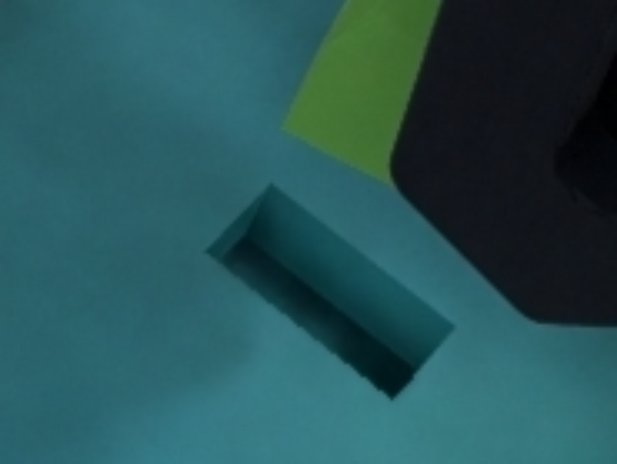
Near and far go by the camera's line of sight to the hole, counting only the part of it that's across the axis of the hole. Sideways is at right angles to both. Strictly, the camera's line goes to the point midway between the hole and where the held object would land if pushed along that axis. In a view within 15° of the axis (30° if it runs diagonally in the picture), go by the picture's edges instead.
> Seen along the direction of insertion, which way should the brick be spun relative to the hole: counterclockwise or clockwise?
It should be spun clockwise.
